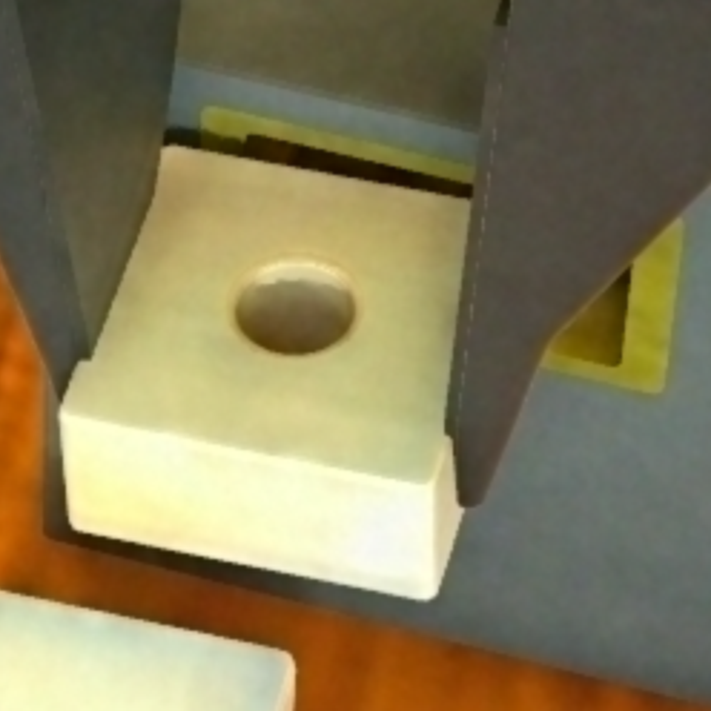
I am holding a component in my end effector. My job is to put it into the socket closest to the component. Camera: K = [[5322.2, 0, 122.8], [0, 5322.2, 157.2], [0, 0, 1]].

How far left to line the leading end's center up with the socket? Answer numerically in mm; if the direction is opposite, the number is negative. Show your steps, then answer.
Leading end at (343,231), socket at (434,250)
Gap along the axis ≈ 1.5 mm
Pushed straight in, it lands at (348,219)
Its miss has a component of 90.9 px left
Scale that way ≈ 12.17 px/mm
Offset = 90.9 / 12.17 = 7.5 mm
Answer: -7.5
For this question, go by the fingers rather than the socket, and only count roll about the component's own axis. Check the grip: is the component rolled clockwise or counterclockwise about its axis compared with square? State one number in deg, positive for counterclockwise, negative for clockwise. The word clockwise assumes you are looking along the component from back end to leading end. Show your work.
Across its leading end, its midline runs from (165,198) to (525,265)
Square in the fingers, that would run from (164,192) to (524,271)
So it's rolled about 3° counterclockwise
Answer: 3
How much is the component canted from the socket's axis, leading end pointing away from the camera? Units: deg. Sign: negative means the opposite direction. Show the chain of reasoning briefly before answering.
Leading end at (343,231)
30 mm back along its center line: (245,511)
If it were straight, that would be at (236,490)
The difference has a component of 16.9 px farther from the camera
At about 8.17 px/mm, that's 16.9 / 8.17 = 2.1 mm
Its back end leans asin(2.1 / 30) = 4° that way, so its leading end points closer to the camera
Answer: -4
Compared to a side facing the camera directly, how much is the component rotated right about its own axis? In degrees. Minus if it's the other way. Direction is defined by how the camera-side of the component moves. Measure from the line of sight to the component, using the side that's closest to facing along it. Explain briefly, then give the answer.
Across its leading end, its midline runs from (165,198) to (525,265)
Square to the camera, that would run from (168,170) to (519,293)
So it's rolled about 14° left
Answer: -14
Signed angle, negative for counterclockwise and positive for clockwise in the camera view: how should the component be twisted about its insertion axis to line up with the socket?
3°
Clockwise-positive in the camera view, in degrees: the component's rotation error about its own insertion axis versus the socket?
-3°
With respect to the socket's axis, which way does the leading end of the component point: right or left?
left
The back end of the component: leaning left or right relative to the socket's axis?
right
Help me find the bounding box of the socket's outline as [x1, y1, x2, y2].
[239, 131, 637, 369]
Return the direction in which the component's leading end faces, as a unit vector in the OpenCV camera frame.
[0.28, -0.73, 0.63]
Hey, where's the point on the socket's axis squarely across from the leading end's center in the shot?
(429,263)
